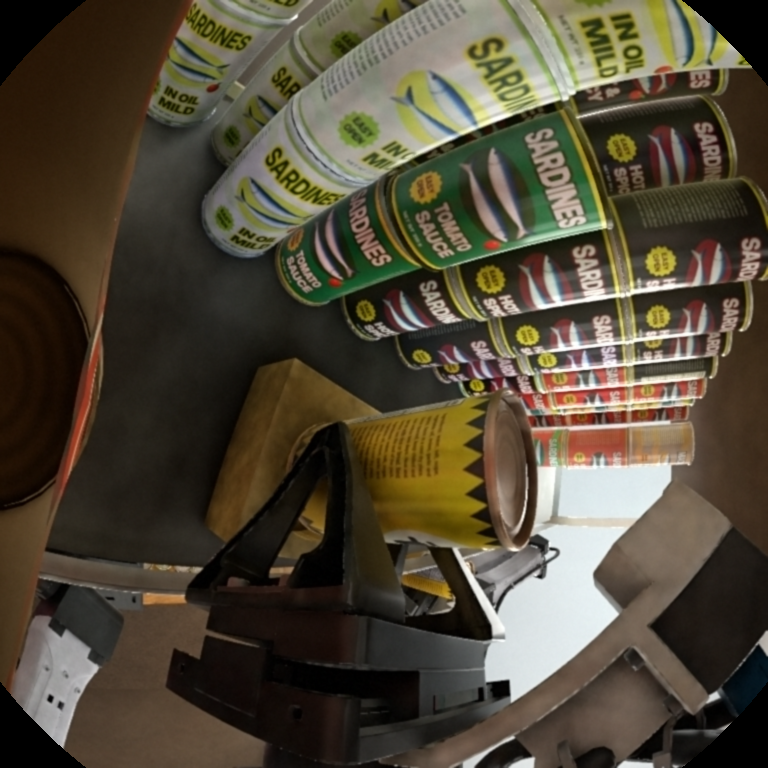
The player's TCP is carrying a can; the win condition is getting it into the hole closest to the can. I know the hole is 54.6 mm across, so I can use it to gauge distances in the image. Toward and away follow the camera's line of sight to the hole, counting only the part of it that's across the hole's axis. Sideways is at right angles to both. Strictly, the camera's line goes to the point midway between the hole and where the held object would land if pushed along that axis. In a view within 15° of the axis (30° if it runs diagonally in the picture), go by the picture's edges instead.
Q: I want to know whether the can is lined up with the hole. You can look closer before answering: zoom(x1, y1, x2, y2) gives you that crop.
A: zoom(170, 310, 540, 680)
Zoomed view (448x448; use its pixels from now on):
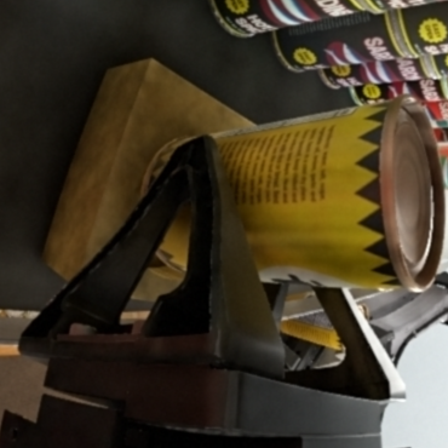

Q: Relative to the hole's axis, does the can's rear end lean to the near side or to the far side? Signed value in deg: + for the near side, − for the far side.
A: -1

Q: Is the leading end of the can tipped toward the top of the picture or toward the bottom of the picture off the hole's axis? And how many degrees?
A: down, 8°

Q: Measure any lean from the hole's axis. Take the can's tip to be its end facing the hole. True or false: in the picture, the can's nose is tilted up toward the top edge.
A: False

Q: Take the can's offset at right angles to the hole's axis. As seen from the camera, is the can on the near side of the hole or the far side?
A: near
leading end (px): [195, 205]
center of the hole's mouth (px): [186, 215]
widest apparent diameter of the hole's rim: 131 px
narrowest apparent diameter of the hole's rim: 102 px
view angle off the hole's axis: 40°
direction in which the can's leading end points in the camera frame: [-0.79, 0.20, 0.58]
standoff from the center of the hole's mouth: 0.0093 m
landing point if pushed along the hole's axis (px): [181, 202]
